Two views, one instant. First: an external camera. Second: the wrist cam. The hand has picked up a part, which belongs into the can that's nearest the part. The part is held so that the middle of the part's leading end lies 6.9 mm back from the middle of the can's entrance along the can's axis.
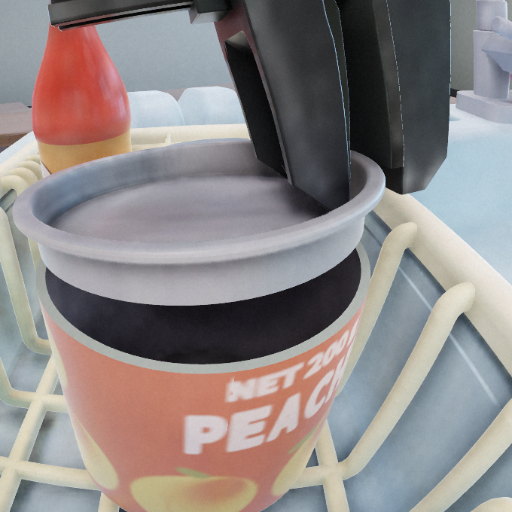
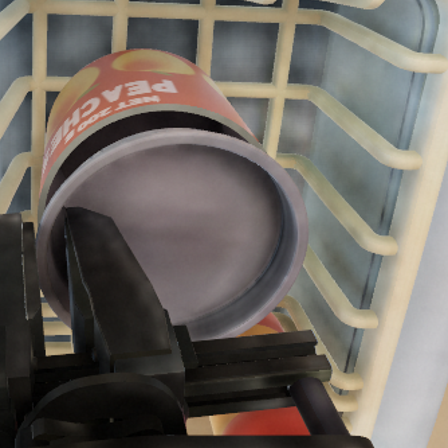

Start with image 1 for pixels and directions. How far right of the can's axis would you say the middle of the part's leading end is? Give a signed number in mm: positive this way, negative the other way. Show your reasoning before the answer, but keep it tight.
Leading end at (200, 220), can at (203, 252)
Gap along the axis ≈ 6.9 mm
Pushed straight in, it lands at (200, 252)
Its miss has a component of 2.5 px left
Scale that way ≈ 5.23 px/mm
Offset = 2.5 / 5.23 = 0.5 mm
=> -0.5
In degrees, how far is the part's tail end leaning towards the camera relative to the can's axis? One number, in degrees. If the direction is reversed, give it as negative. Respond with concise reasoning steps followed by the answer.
Leading end at (200, 220)
10 mm back along its center line: (196, 167)
If it were straight, that would be at (198, 168)
The difference has a component of 1.8 px farther from the camera
At about 1.84 px/mm, that's 1.8 / 1.84 = 1.0 mm
Its tail end leans asin(1.0 / 10) = 6° that way, so its leading end points closer to the camera
=> -6
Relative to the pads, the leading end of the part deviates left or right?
Left
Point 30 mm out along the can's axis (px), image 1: (197, 94)
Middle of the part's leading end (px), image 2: (166, 233)
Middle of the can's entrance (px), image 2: (160, 220)
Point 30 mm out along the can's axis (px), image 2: (179, 289)
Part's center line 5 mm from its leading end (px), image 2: (169, 246)
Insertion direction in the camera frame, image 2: [-0.03, -0.38, 0.93]
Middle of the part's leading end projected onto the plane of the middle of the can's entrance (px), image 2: (162, 220)
